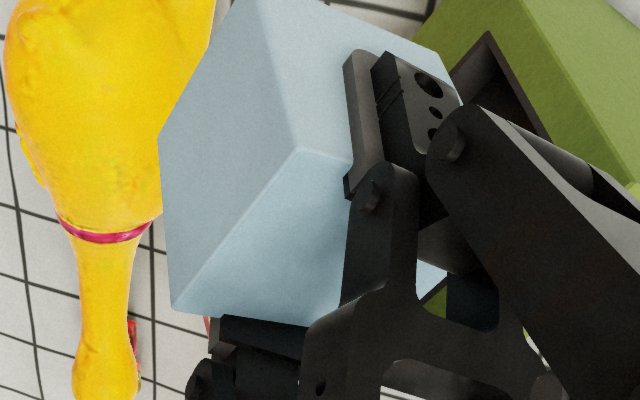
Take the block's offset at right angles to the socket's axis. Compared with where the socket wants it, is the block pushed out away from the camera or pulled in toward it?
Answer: Pulled in
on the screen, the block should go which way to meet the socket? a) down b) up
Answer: b
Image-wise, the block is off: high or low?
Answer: Low
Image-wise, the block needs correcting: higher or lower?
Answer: Higher
